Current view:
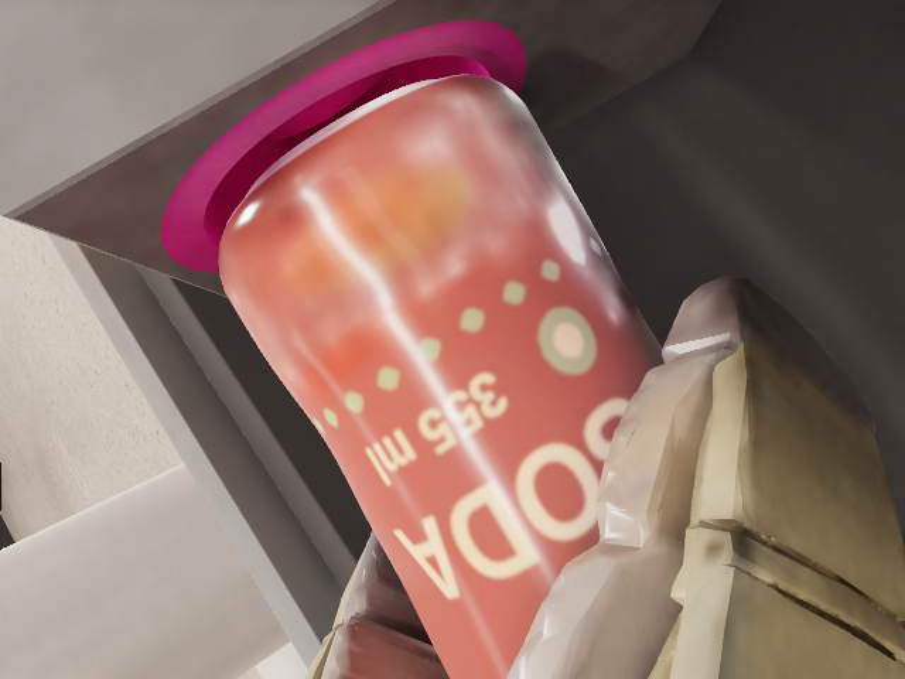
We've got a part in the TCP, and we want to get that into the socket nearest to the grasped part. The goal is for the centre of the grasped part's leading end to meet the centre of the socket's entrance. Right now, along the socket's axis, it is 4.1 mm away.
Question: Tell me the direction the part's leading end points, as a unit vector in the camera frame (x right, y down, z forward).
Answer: [-0.52, -0.85, 0.08]

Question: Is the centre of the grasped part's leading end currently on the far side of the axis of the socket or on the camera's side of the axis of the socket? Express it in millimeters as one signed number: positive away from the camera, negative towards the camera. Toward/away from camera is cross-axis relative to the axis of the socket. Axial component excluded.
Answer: -10.6

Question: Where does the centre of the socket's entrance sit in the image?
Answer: (355, 168)

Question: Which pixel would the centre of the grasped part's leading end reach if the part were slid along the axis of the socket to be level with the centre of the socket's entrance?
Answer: (346, 149)

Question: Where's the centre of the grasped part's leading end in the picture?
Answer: (356, 167)

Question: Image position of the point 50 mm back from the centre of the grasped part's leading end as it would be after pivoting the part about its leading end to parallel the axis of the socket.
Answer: (485, 392)

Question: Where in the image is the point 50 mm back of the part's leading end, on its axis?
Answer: (490, 389)

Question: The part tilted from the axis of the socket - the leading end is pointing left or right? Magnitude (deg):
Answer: left, 1.5°
